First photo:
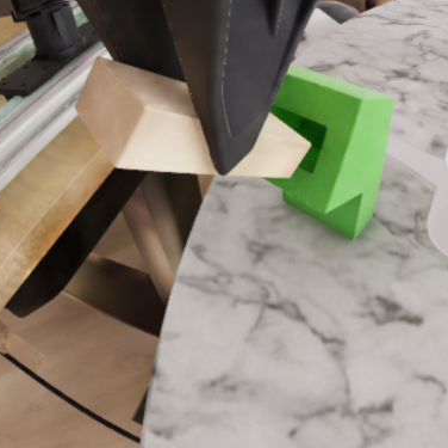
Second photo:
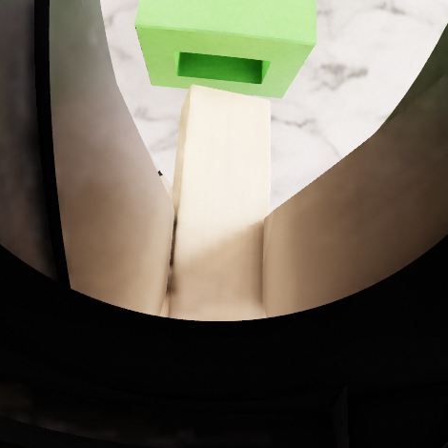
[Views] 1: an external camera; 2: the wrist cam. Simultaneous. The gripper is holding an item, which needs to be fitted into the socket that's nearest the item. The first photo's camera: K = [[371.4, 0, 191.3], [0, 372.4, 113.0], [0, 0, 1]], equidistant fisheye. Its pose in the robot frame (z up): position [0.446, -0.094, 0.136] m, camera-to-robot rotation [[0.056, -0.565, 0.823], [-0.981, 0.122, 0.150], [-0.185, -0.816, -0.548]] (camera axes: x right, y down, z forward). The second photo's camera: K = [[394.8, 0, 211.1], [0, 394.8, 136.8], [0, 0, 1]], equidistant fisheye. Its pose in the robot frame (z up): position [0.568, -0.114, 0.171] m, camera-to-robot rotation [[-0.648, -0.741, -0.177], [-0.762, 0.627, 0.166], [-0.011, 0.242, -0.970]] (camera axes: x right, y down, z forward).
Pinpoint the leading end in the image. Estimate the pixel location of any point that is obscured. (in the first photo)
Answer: x=277, y=142

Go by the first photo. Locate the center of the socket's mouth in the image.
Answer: x=289, y=136

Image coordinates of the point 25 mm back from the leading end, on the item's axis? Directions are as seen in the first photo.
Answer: x=237, y=134

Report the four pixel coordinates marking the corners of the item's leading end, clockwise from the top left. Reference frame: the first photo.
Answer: x=264, y=107, x=312, y=144, x=290, y=178, x=244, y=140

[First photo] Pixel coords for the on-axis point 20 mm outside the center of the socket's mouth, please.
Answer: x=258, y=142

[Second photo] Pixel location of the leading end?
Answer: x=224, y=103

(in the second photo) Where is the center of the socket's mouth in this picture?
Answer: x=220, y=68

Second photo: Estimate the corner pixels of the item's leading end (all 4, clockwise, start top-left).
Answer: x=191, y=82, x=270, y=99, x=253, y=121, x=181, y=107

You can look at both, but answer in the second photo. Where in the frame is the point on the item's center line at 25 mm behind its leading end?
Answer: x=220, y=178

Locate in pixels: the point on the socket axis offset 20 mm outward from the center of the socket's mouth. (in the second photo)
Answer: x=215, y=128

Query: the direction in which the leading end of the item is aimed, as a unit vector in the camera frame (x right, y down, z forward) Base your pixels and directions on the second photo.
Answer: [0.06, -0.89, 0.45]

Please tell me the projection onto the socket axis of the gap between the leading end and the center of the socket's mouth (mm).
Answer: 12

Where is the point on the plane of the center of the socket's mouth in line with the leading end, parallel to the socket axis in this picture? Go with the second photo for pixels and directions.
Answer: x=227, y=69

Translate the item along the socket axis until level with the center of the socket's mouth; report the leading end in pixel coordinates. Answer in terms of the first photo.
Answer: x=293, y=139

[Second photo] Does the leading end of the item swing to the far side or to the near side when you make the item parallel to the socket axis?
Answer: near side

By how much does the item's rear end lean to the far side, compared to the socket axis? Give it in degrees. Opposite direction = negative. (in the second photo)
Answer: -13

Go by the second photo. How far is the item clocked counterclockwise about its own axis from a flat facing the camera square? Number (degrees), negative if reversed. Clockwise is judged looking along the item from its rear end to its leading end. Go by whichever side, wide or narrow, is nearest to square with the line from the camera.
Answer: -15

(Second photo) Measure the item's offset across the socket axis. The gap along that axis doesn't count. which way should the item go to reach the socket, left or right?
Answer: left

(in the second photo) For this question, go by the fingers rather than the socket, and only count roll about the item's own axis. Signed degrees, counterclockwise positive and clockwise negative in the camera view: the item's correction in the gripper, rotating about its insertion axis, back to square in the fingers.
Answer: 12°

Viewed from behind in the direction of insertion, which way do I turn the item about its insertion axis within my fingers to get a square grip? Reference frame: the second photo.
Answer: Anticlockwise

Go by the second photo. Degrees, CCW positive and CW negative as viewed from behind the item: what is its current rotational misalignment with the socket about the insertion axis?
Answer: -12°

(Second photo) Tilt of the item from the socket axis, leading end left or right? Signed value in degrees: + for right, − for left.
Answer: -1

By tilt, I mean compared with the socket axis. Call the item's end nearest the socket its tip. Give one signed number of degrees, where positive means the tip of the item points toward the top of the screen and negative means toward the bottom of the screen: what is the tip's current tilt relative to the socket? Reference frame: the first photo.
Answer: -10

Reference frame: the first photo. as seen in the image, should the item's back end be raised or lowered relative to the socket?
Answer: it should be lowered.
